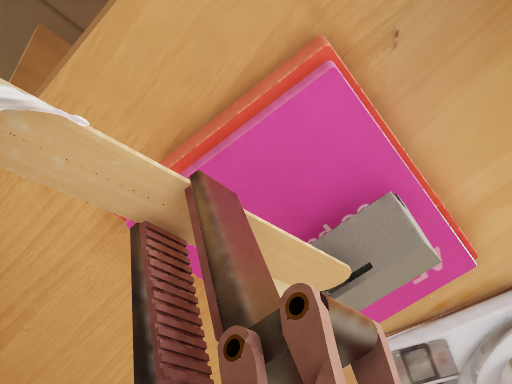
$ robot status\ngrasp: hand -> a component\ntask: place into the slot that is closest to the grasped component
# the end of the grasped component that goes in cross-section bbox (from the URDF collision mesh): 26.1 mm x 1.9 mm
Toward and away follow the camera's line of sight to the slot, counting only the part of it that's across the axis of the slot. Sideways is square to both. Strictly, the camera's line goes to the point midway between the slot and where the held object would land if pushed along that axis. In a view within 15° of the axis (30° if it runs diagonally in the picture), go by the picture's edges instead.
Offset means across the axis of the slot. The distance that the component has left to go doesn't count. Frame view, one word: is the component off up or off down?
down
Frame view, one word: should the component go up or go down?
up
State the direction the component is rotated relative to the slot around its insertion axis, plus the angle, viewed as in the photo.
clockwise, 7°
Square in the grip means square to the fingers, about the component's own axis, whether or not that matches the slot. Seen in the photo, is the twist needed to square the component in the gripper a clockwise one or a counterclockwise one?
It's a counterclockwise twist.
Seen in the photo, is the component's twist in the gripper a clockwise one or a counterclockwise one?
It's a clockwise twist.
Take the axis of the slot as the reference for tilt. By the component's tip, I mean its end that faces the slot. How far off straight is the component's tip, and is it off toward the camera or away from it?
6°, toward the camera
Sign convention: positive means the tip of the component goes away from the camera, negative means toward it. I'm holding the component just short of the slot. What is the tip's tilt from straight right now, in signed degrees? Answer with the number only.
-6
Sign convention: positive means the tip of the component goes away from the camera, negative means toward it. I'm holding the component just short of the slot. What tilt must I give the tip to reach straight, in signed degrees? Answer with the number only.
6
